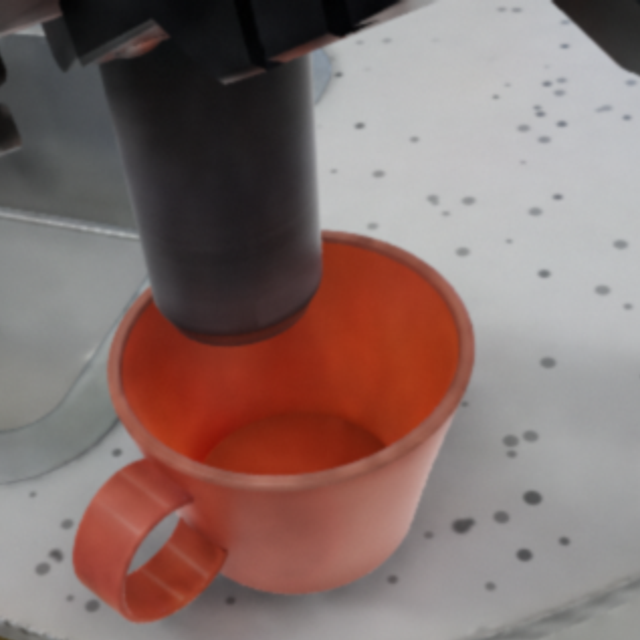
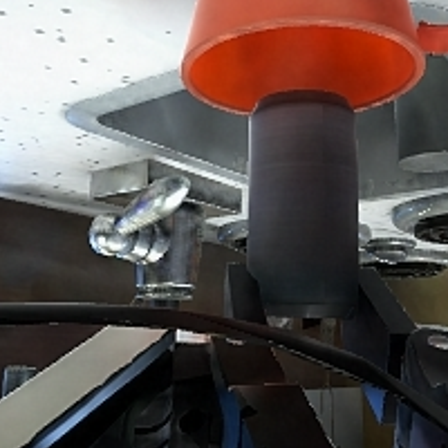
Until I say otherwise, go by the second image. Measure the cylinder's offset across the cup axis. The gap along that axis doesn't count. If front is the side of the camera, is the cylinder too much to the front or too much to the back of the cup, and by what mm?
Too much to the back, 11 mm.
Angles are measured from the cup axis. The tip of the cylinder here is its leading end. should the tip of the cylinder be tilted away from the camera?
yes
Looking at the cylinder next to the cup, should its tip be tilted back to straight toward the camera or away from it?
Its tip should be tilted back away from the camera.
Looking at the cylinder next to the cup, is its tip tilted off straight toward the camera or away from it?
Its tip is tilted off toward the camera.
